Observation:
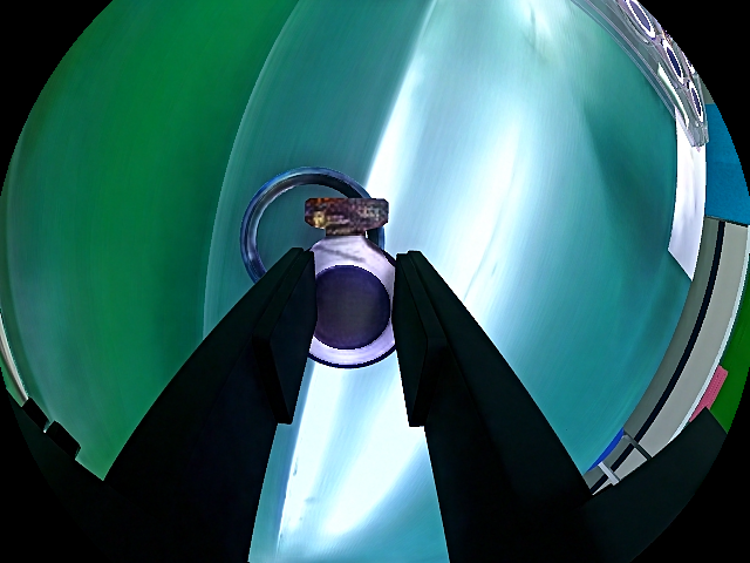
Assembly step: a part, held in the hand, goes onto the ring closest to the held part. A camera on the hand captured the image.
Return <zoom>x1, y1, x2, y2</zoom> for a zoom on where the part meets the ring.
<zoom>140, 20, 510, 390</zoom>
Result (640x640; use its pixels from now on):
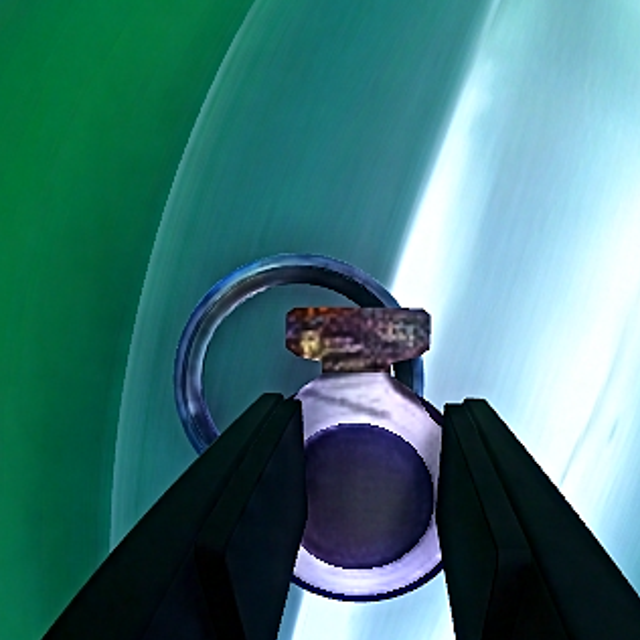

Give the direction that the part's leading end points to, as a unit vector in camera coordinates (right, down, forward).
[-0.05, -0.24, 0.97]

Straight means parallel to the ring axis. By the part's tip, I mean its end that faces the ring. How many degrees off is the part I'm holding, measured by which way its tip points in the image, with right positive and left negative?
4°

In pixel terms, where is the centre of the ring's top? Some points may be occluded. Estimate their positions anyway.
[293, 384]

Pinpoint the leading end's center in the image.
[356, 459]

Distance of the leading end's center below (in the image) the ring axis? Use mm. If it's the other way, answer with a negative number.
+13.3

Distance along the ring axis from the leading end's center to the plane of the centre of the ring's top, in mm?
Unclear from nearly end-on: probably 0 to 10 mm. A side view would help.

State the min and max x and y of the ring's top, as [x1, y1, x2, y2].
[171, 253, 425, 507]

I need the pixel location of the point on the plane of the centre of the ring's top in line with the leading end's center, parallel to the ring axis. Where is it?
[356, 451]
